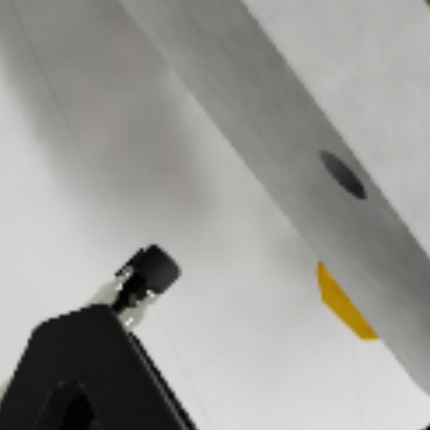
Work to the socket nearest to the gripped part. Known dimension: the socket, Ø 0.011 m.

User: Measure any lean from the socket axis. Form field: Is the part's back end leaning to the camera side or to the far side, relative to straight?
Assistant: The back end leans 8° to the camera side.
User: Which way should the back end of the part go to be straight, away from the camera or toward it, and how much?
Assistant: Away from the camera, 8 degrees.
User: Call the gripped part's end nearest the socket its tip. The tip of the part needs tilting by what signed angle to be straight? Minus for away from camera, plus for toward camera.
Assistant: +8°
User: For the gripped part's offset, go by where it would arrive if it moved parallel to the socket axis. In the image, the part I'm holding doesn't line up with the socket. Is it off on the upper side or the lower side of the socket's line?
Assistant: upper
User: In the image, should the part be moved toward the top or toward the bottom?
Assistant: Bottom
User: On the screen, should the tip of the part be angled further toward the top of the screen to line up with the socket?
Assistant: No
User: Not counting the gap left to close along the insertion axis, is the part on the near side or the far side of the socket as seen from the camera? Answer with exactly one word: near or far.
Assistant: far
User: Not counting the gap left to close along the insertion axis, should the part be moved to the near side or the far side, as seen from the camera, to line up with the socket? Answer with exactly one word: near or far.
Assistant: near
